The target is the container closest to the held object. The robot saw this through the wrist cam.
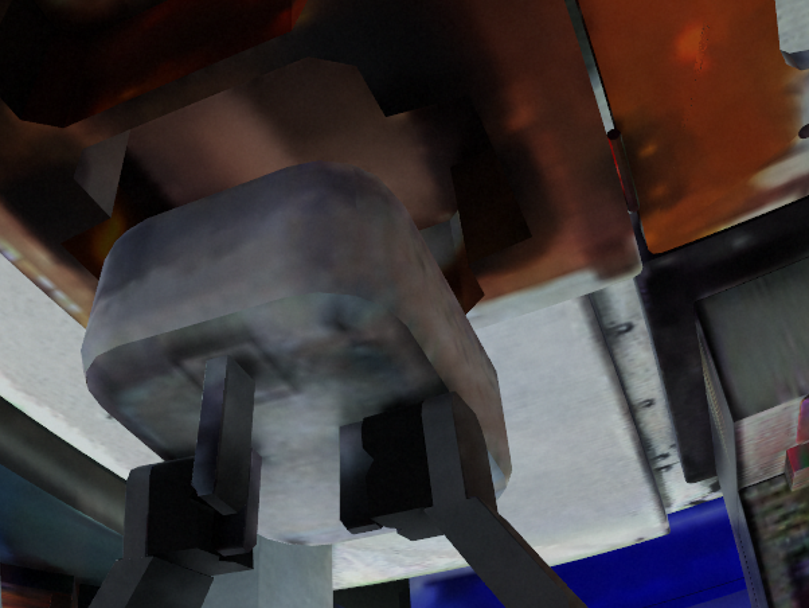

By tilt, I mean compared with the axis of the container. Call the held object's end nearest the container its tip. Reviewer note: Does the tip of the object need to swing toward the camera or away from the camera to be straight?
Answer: The tip needs to swing 5° toward the camera.
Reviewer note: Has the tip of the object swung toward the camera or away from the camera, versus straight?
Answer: The tip has swung 5° away from the camera.
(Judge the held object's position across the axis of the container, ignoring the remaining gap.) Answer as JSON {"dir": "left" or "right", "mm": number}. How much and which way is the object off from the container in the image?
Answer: {"dir": "right", "mm": 4}
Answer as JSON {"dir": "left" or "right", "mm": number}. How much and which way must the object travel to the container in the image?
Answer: {"dir": "left", "mm": 4}
